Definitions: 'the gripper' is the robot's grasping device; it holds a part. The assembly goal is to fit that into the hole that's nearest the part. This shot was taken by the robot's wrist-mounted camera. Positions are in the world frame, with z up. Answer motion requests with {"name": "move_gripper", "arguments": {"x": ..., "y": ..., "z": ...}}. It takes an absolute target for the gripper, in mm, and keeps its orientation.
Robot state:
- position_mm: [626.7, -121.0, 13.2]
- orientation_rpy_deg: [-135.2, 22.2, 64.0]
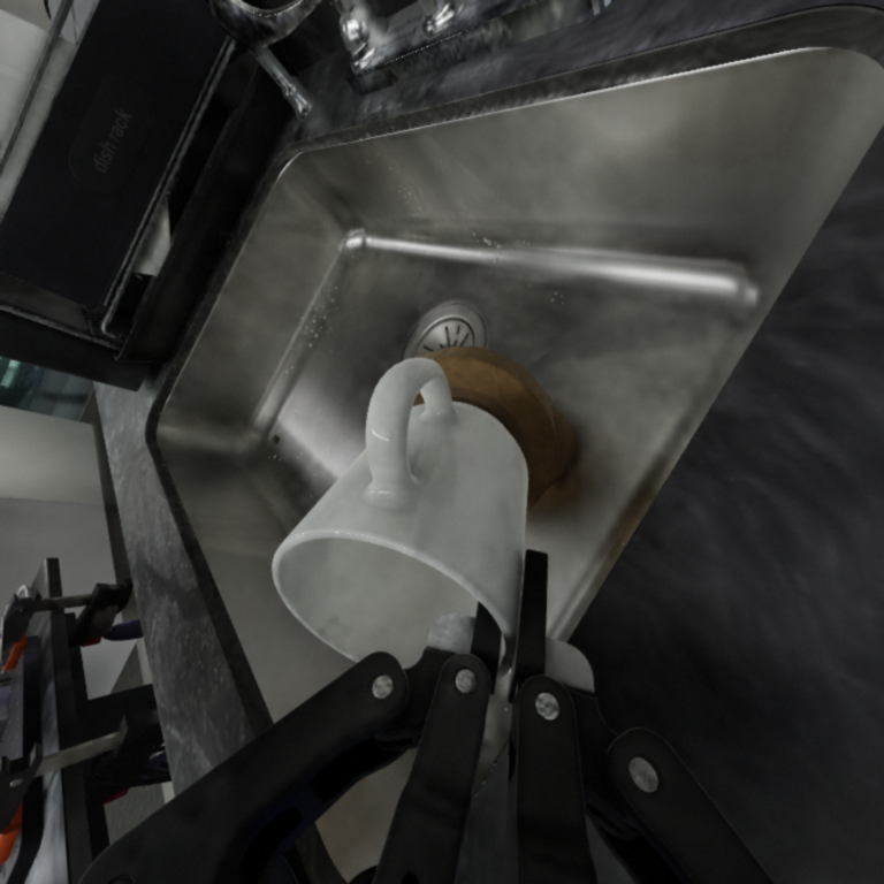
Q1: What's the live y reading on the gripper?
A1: -121.0 mm
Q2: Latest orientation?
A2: [-135.2, 22.2, 64.0]
